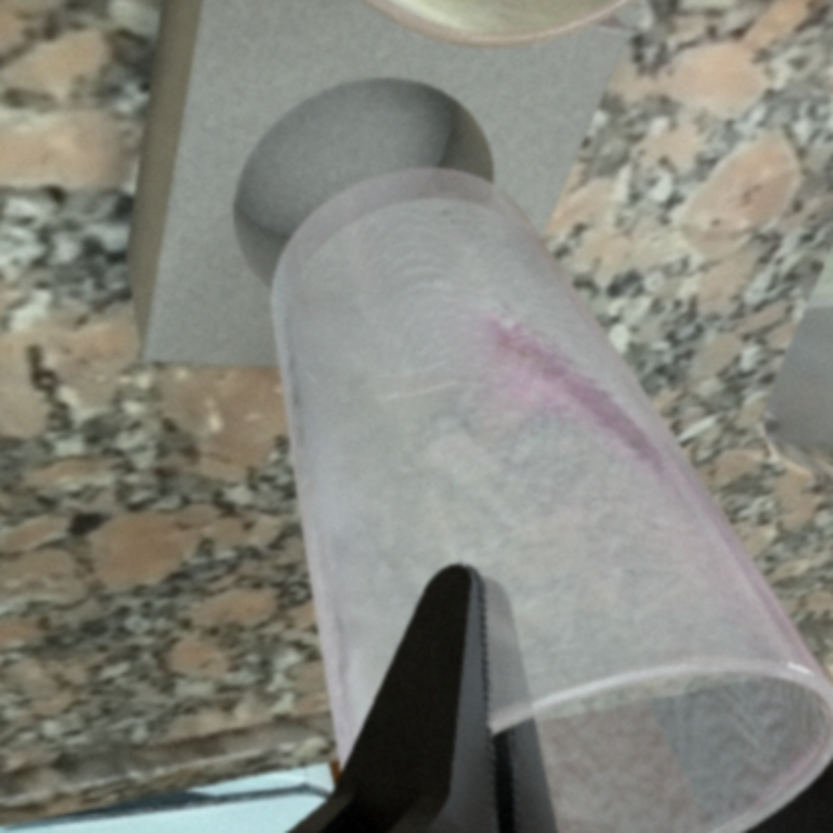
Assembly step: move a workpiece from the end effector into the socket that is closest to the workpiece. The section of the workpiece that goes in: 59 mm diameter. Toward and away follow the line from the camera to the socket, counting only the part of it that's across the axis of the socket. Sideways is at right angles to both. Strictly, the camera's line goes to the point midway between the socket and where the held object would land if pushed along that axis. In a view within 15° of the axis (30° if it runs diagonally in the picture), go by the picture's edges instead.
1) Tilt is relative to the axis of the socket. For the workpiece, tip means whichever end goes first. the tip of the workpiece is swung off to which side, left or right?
right
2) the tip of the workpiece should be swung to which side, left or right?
left
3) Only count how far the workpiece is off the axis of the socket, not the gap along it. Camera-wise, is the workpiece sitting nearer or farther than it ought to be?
nearer
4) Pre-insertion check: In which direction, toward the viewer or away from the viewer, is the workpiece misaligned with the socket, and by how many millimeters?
Toward the viewer, 2.6 mm
